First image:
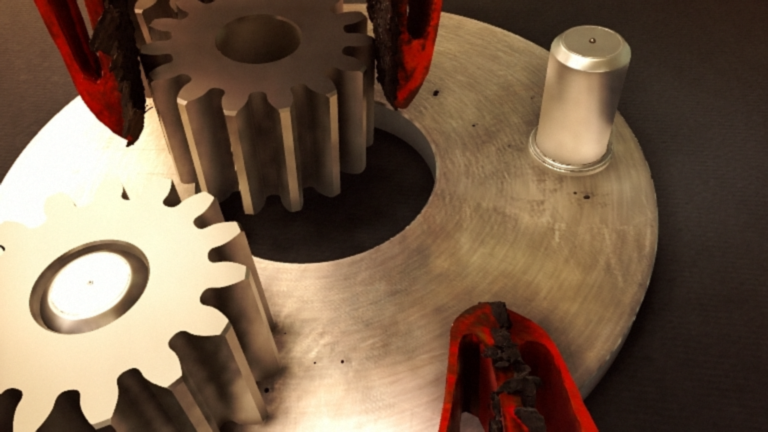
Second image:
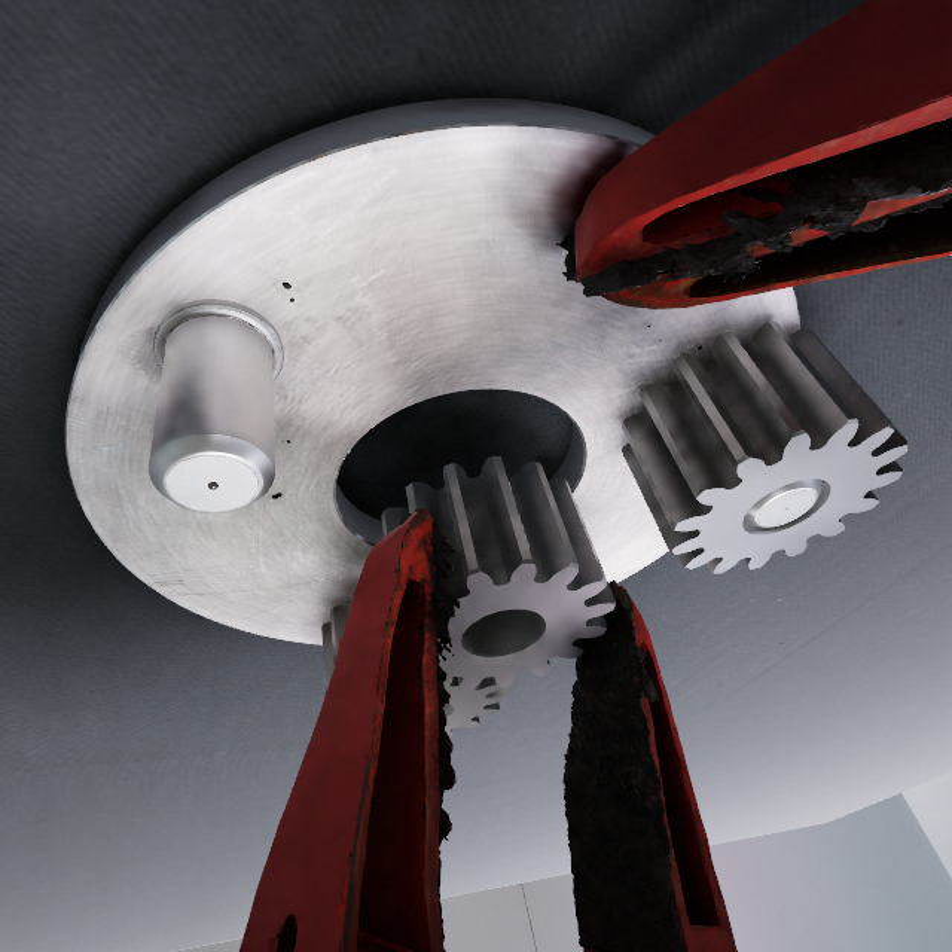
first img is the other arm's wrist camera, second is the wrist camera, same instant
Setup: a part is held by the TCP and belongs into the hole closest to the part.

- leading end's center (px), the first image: (273, 140)
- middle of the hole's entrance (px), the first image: (316, 168)
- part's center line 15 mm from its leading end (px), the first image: (265, 83)
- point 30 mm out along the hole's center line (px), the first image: (294, 44)
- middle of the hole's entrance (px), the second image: (463, 485)
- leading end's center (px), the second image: (478, 529)
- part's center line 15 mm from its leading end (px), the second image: (492, 588)
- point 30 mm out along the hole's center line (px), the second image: (498, 618)
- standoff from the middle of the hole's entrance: 4.4 mm
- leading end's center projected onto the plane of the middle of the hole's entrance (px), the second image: (473, 512)
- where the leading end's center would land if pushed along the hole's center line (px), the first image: (276, 156)
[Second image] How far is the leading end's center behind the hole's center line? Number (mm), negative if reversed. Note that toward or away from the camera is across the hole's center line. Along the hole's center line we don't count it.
10.1
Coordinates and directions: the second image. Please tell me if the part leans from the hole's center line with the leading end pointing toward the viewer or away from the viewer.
away
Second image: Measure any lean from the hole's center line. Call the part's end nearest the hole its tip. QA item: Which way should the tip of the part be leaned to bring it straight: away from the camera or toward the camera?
The tip should be leaned 5° toward the camera.
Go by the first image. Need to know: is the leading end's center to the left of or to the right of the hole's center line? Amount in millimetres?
7.8 mm left
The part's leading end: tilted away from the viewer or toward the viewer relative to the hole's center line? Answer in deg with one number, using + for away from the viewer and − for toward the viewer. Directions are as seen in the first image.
3
